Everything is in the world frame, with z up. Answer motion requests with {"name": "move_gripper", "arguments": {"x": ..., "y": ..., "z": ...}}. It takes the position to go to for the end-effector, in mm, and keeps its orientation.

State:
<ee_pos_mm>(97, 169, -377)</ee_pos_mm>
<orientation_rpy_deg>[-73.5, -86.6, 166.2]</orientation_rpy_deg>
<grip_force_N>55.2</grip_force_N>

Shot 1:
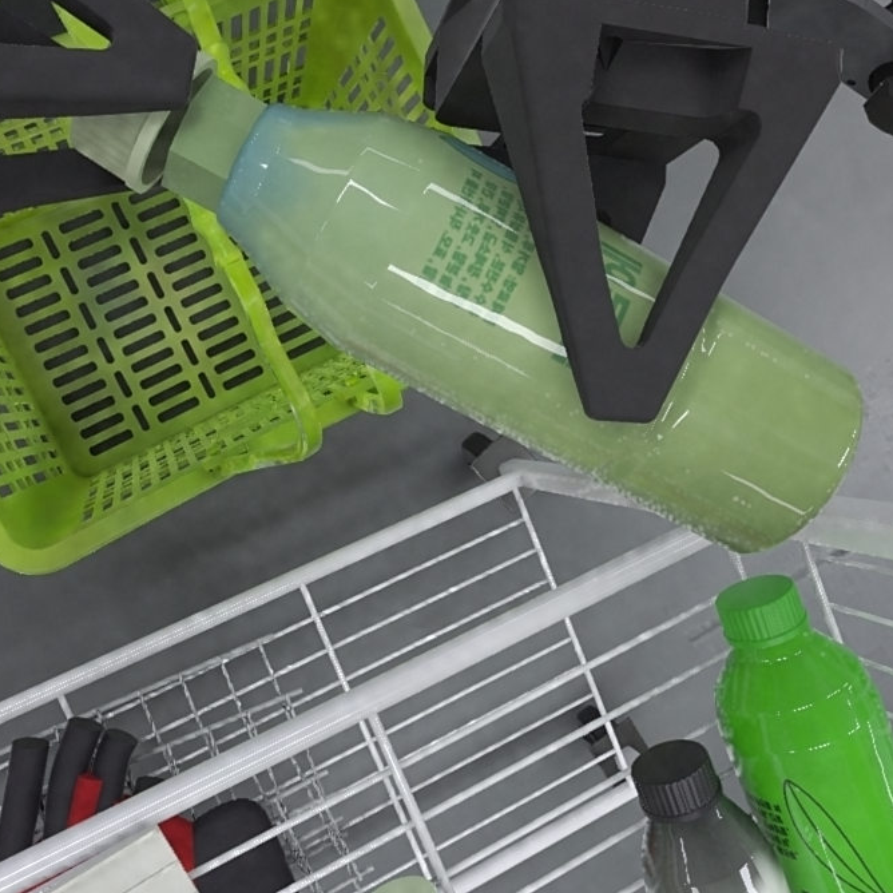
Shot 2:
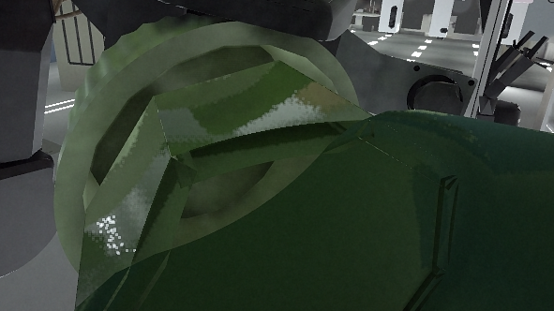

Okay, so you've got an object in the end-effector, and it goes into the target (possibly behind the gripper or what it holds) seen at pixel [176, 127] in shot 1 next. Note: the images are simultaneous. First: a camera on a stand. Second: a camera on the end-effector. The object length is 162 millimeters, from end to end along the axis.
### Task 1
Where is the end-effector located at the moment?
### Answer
(97, 169, -377)
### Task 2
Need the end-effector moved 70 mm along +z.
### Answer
{"name": "move_gripper", "arguments": {"x": 97, "y": 169, "z": -307}}
